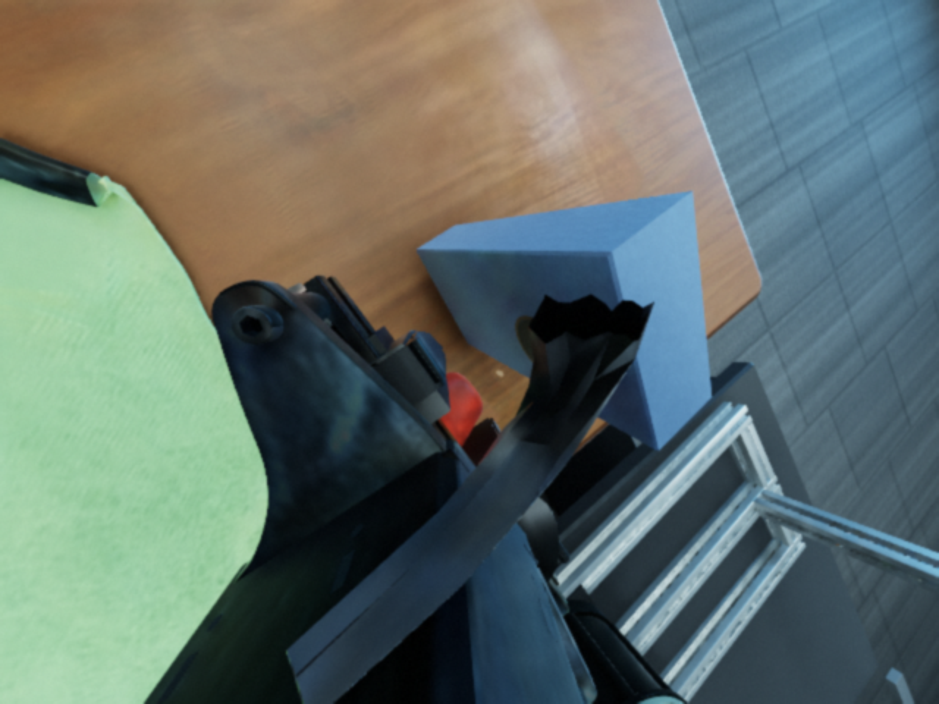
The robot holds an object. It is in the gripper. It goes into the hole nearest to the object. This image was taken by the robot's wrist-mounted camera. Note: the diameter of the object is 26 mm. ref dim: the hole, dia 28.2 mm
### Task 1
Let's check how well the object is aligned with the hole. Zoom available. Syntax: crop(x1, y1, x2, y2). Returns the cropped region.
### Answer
crop(430, 260, 610, 440)
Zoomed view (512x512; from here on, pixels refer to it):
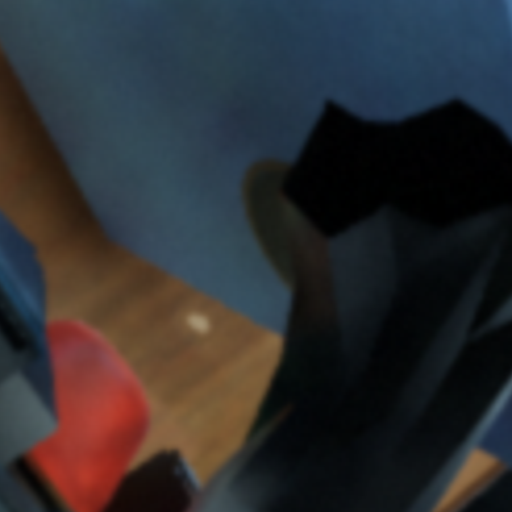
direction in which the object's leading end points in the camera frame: [0.77, -0.59, 0.24]
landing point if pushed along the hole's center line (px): [278, 237]
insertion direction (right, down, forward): [0.78, -0.58, 0.23]
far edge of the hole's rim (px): [293, 290]
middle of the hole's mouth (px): [328, 266]
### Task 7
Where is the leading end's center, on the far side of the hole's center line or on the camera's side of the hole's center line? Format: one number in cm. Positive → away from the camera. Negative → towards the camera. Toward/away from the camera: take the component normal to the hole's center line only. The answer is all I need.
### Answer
0.62
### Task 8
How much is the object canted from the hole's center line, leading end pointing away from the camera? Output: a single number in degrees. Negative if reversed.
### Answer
1
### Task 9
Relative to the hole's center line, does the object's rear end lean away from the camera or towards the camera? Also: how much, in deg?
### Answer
towards, 1°
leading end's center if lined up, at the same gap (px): [161, 400]
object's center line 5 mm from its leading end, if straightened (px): [87, 387]
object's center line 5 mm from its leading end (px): [87, 387]
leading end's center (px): [119, 361]
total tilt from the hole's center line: 1°
